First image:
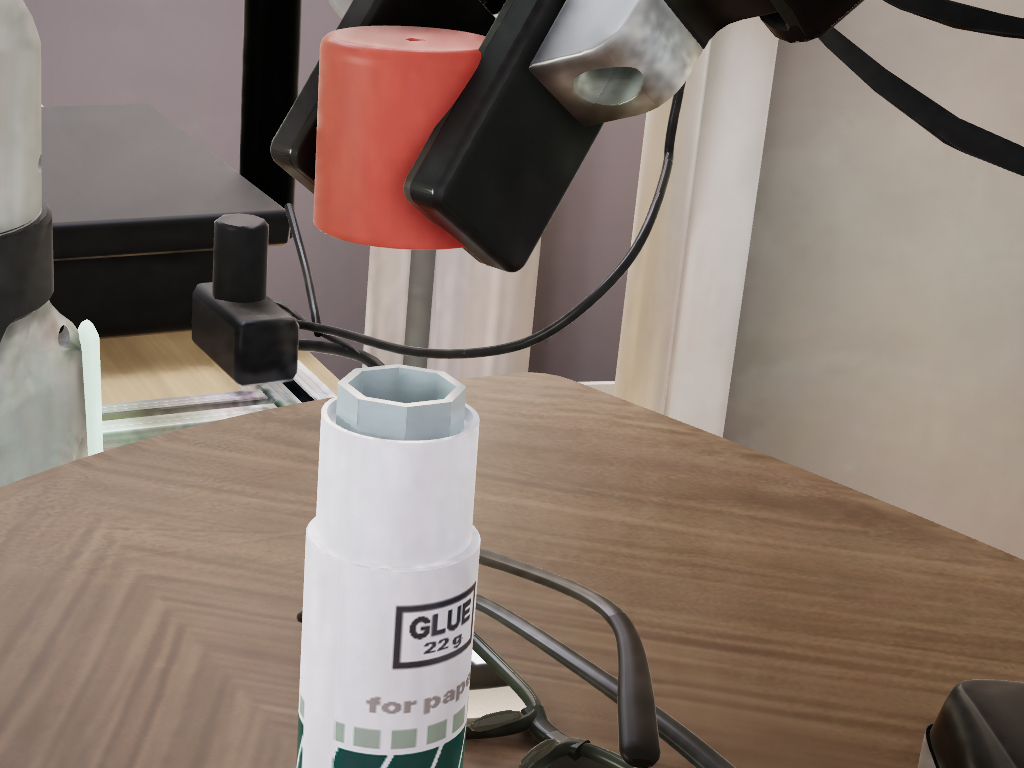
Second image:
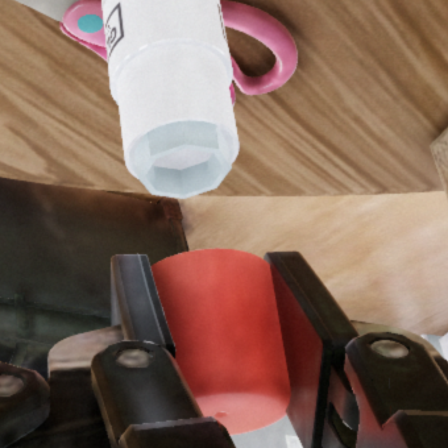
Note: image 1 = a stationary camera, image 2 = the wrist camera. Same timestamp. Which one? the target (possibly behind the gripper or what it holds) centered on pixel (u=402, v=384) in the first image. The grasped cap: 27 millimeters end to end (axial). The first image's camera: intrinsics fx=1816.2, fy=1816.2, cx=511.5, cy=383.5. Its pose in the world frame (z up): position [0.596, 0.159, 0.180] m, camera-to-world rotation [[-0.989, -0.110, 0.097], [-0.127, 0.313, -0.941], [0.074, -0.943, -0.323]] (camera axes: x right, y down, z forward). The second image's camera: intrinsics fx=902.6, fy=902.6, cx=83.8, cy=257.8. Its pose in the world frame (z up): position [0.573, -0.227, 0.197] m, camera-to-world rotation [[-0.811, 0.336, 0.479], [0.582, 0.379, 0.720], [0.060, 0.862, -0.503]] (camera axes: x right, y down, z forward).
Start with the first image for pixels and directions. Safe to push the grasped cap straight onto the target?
Yes. It's lined up and straight, so guide it straight on.
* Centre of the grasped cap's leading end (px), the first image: [406, 226]
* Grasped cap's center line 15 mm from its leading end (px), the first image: [411, 121]
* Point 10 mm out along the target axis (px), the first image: [405, 319]
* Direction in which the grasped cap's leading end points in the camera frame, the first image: [-0.06, 0.95, 0.32]
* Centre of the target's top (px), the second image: [184, 172]
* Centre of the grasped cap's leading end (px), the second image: [203, 283]
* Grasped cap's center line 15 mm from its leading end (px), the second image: [213, 355]
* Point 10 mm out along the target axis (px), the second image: [190, 214]
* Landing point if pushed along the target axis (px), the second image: [188, 177]
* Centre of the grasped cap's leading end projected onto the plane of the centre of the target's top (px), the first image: [397, 389]
